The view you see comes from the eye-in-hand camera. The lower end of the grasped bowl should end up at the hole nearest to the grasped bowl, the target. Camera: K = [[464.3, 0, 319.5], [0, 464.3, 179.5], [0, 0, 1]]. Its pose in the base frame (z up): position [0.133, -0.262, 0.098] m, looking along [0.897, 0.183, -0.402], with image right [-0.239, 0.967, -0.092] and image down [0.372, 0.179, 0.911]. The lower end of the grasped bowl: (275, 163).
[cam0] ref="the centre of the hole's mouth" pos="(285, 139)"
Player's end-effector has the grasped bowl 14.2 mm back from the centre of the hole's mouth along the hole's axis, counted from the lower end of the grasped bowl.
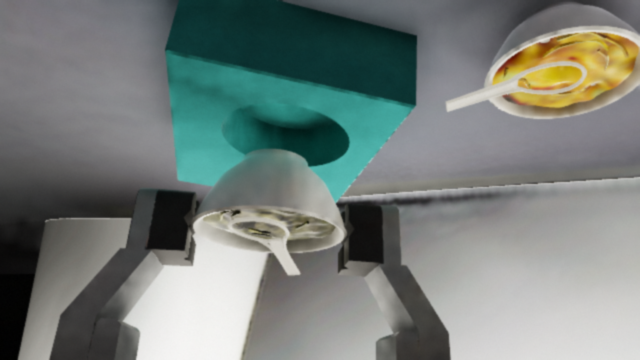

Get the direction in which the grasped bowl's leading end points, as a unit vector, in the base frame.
[0.01, -0.06, -1.00]
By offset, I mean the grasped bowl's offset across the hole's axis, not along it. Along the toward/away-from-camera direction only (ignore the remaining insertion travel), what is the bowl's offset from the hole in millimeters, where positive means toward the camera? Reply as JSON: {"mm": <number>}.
{"mm": 10}
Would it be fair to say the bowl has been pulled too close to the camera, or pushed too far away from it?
pulled
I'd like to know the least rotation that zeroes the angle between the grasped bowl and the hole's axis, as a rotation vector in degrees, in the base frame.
[3, 0, 0]
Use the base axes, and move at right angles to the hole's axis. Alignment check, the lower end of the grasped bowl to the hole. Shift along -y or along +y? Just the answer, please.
+y
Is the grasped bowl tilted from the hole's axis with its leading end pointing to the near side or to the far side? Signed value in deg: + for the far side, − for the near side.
0.0
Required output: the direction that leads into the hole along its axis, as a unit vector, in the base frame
[0.00, 0.00, -1.00]
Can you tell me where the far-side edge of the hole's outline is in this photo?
(281, 165)
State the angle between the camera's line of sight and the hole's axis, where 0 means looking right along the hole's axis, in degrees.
61.8
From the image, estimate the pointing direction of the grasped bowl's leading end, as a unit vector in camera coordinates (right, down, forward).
[0.03, -0.92, 0.40]
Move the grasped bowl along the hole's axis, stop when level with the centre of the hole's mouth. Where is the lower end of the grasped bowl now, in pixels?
(281, 122)
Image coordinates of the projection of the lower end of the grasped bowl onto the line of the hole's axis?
(280, 178)
